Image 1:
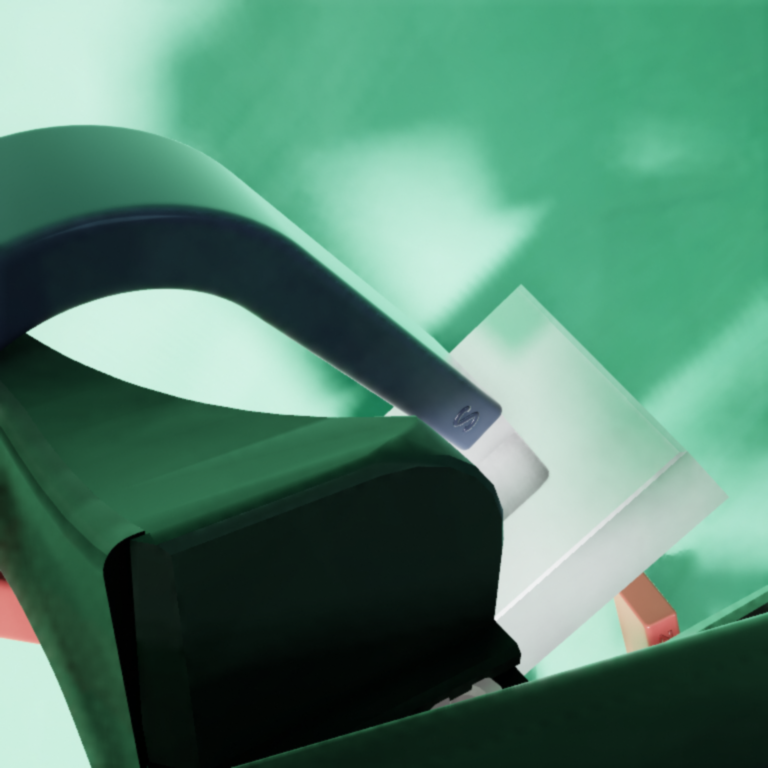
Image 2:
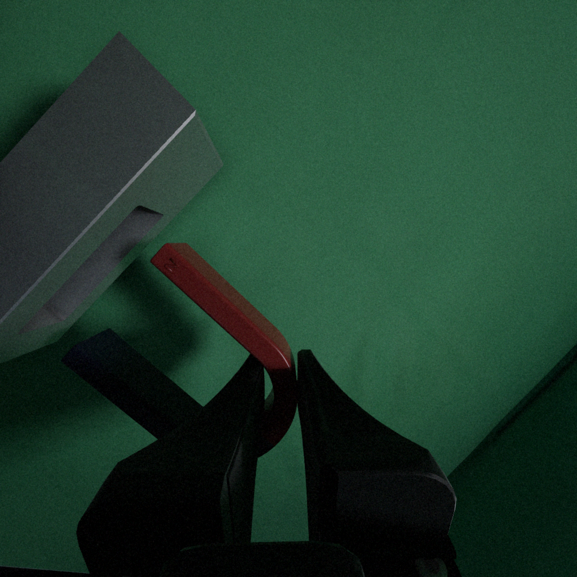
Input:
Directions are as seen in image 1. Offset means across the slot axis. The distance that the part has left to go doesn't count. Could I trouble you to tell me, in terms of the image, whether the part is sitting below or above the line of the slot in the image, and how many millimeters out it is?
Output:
Above, 4 mm
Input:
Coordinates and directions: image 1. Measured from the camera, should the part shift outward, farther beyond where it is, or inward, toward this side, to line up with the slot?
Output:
Inward
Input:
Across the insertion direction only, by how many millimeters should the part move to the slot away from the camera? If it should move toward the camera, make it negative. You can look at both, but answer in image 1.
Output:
-2 mm
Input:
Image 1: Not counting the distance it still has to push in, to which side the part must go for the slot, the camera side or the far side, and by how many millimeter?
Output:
To the camera side, 2 mm.
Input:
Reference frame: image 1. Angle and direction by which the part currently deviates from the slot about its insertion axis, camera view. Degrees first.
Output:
4° counterclockwise
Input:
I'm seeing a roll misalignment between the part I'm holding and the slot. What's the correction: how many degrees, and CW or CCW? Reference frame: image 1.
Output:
4° CW
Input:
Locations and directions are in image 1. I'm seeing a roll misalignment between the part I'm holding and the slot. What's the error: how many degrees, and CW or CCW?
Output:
4° CCW
